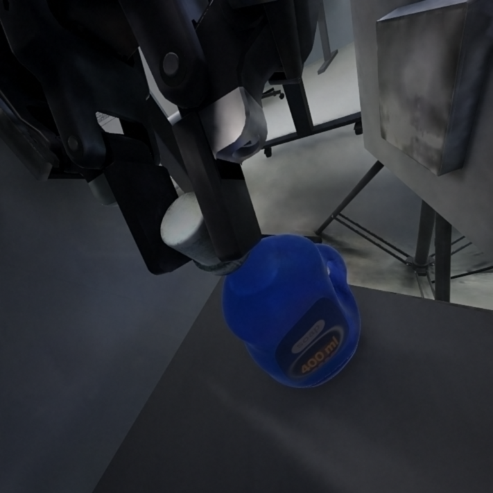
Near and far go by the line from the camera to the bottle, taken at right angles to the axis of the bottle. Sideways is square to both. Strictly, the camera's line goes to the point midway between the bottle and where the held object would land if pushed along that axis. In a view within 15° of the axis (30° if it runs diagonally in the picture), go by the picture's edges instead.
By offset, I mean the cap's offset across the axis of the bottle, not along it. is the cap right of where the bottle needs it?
no
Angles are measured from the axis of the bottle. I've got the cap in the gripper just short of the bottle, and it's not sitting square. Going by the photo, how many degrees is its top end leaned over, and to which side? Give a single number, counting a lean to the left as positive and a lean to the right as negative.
11°
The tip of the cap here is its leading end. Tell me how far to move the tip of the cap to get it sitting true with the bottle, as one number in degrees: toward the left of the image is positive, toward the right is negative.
11°
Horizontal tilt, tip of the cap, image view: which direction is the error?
Right
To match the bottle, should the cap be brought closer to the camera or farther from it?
Closer
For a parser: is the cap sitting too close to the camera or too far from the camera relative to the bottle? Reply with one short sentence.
It is too far from the camera.
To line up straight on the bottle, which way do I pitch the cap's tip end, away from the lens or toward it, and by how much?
Toward the lens, 14°
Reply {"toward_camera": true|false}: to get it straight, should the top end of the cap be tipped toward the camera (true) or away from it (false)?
{"toward_camera": false}
